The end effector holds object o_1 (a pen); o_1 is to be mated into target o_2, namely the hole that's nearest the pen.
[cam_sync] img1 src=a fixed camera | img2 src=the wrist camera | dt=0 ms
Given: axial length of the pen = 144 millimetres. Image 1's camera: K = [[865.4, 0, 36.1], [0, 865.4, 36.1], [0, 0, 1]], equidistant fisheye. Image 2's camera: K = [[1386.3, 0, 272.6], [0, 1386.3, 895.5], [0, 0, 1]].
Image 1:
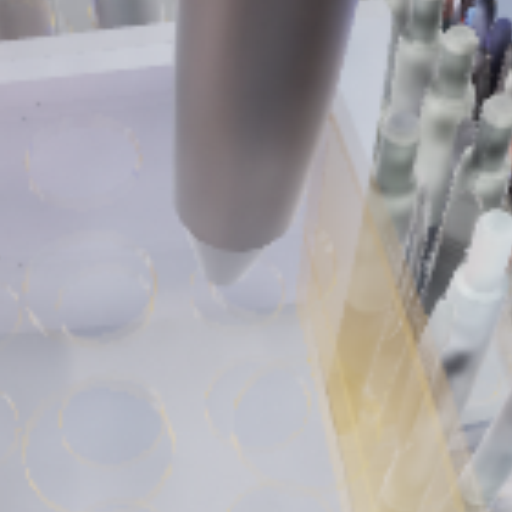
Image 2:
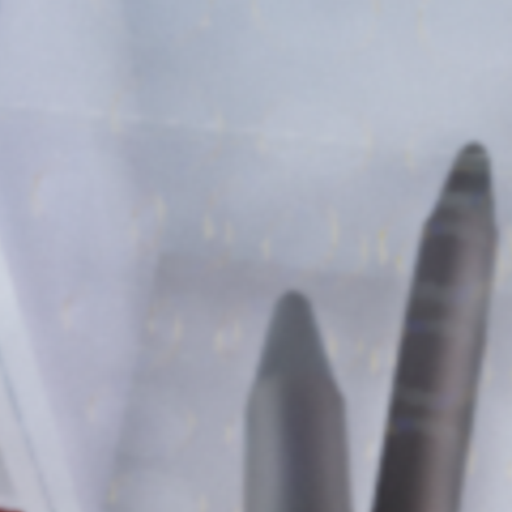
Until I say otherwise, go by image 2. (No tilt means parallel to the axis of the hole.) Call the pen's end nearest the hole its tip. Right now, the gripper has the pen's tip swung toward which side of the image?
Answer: Left
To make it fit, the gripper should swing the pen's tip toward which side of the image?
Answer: Right
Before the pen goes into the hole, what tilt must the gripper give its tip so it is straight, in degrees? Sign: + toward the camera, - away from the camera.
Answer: +3°
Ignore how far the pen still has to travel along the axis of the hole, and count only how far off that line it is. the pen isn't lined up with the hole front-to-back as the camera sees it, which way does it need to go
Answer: forward, toward the camera
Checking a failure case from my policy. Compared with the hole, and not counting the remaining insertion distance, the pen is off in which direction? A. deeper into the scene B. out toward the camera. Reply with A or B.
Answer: A
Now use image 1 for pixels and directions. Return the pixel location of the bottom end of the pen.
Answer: (222, 272)
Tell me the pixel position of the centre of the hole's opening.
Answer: (272, 260)
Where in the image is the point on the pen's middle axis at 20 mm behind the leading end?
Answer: (244, 144)
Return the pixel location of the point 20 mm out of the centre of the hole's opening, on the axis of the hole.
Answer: (288, 102)
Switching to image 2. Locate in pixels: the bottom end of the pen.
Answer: (292, 298)
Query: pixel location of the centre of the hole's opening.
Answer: (269, 236)
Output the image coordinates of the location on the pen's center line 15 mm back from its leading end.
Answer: (295, 424)
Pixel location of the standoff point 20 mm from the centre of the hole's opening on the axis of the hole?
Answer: (234, 411)
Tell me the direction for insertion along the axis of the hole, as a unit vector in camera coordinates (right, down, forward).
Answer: [0.16, -0.95, 0.28]
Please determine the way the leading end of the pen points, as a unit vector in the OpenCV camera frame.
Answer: [-0.02, -0.95, 0.31]
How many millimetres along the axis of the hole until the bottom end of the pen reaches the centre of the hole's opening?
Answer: 2.5 mm
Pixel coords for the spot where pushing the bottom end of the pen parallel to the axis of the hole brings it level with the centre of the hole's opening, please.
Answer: (296, 278)
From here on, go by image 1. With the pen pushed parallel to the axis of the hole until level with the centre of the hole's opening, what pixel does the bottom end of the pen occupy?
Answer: (221, 288)
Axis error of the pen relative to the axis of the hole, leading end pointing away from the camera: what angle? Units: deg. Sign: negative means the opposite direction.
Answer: 10
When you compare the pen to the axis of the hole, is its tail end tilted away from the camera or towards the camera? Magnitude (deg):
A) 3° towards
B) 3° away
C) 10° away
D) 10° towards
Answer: D
